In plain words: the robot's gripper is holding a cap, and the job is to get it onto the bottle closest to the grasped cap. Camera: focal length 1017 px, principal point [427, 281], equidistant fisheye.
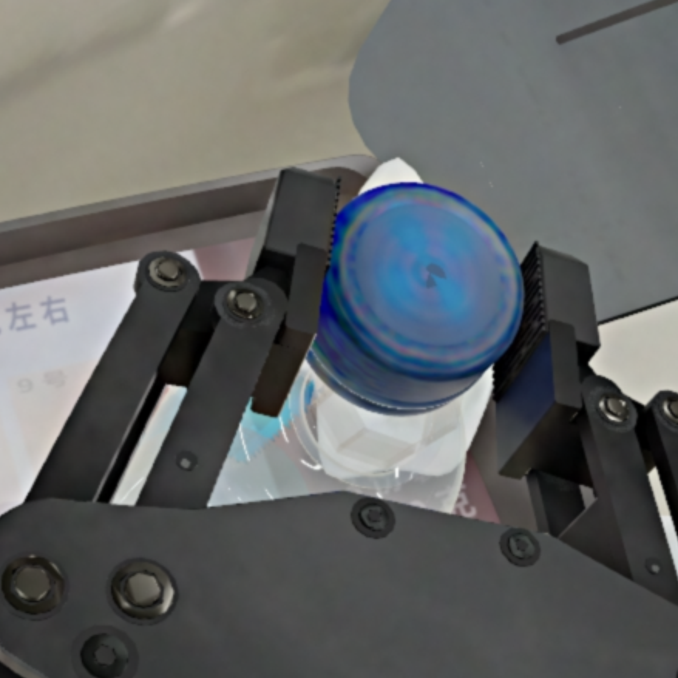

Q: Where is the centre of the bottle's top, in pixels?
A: [402, 381]

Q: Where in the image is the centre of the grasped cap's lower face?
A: [390, 320]

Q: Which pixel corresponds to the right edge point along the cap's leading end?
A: [483, 333]

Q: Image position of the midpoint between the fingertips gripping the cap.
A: [421, 239]

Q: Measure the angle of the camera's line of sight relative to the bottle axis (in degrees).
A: 30

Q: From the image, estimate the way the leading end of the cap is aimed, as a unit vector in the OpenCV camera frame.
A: [-0.36, 0.42, 0.84]

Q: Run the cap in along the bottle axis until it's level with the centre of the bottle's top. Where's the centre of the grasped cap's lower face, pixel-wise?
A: [334, 371]
